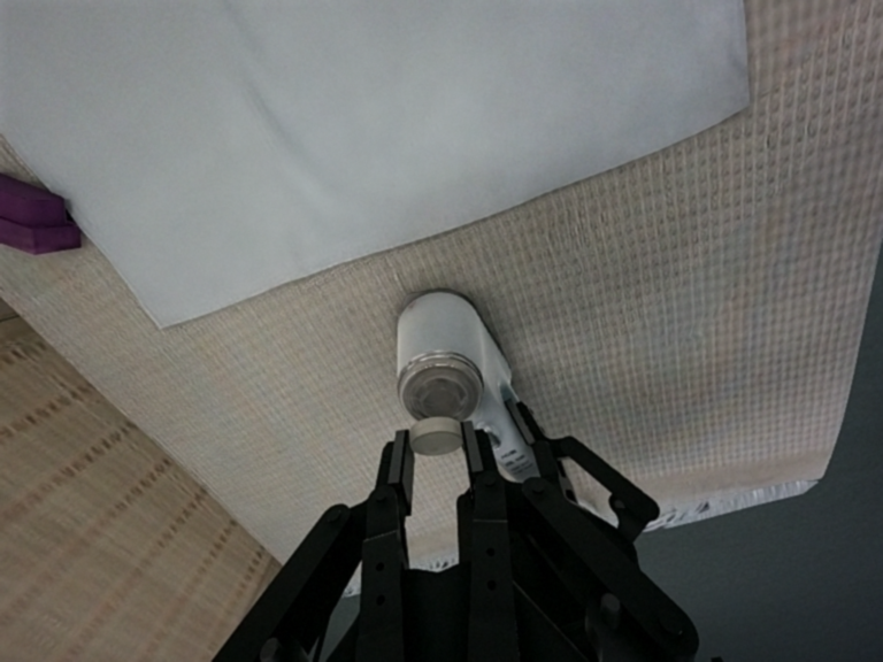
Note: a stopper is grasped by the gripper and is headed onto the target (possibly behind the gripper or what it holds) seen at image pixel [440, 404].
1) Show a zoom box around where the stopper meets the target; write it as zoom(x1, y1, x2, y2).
zoom(370, 350, 490, 470)
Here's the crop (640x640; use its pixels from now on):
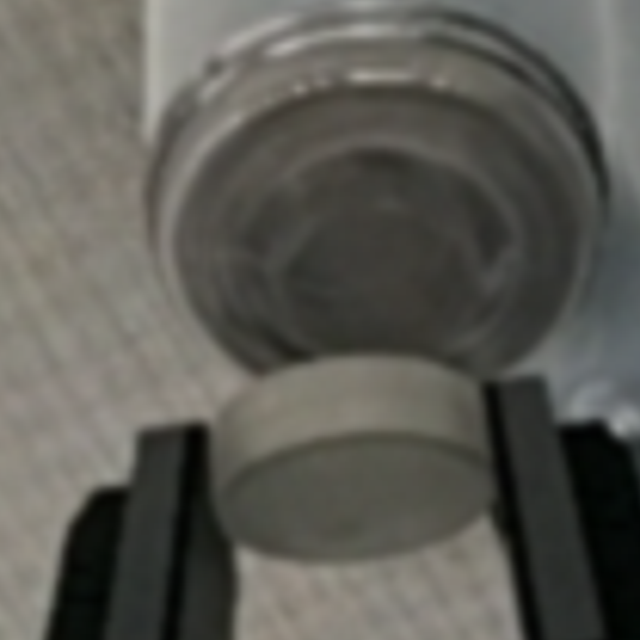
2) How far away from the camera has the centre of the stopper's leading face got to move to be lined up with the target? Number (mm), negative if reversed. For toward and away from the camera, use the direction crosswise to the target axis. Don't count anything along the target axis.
-8.6
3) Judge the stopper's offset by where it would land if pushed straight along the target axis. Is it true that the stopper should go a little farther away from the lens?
No
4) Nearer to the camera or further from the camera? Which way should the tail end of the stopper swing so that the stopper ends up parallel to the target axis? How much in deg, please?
19 degrees nearer
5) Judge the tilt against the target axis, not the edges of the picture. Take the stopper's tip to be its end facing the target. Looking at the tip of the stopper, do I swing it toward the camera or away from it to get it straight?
Away
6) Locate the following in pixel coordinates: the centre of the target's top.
[376, 289]
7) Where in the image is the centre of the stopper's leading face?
[350, 429]
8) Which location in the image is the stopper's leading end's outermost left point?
[209, 441]
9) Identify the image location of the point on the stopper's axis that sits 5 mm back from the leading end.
[354, 473]
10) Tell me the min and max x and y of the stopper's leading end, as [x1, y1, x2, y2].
[210, 355, 490, 495]
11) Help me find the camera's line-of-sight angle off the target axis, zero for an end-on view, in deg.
39
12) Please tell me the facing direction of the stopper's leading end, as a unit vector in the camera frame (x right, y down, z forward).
[-0.10, -0.69, 0.72]
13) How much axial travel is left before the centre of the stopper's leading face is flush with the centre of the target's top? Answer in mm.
12.6 mm
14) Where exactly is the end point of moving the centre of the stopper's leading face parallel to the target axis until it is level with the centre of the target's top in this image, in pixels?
[352, 349]
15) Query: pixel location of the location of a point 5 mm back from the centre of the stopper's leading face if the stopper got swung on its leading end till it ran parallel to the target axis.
[350, 464]
